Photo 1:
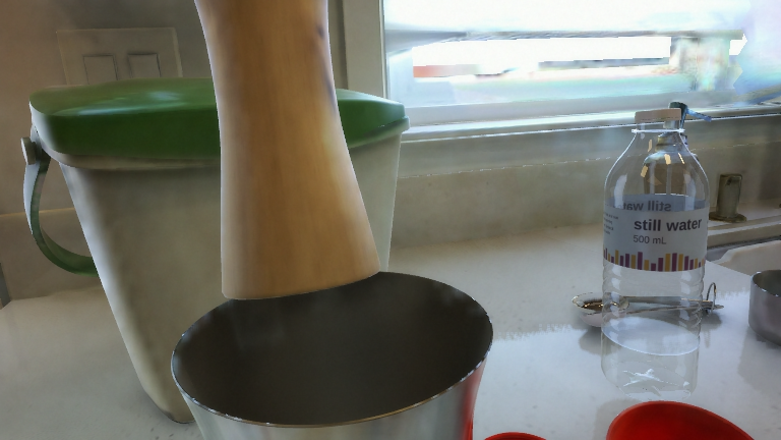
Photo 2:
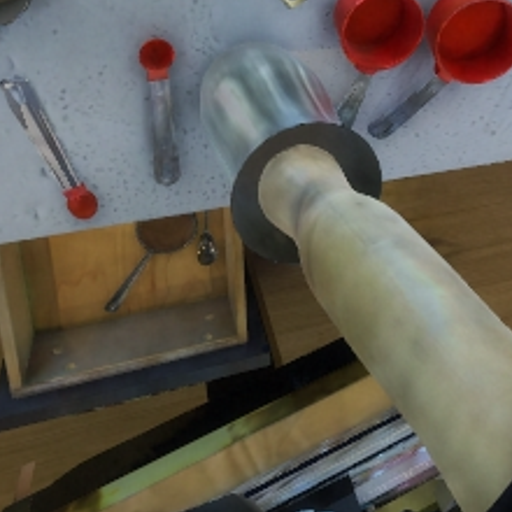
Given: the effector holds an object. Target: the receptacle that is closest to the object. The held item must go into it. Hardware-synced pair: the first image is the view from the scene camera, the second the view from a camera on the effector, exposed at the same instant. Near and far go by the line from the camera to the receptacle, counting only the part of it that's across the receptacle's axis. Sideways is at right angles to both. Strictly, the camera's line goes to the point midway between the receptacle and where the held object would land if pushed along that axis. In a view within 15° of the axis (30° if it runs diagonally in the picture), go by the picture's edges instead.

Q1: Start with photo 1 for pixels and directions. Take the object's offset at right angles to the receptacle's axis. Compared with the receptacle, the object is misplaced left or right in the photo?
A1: Left
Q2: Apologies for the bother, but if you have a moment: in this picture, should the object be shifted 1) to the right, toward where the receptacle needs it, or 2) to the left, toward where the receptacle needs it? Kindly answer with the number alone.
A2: 1
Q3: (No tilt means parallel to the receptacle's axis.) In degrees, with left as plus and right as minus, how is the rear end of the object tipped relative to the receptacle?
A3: +3°
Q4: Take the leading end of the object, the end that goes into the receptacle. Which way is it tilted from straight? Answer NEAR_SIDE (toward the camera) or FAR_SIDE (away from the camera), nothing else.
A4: NEAR_SIDE
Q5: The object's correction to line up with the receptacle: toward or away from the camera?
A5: Toward
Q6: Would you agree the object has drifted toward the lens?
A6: No
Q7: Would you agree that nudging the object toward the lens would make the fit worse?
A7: No
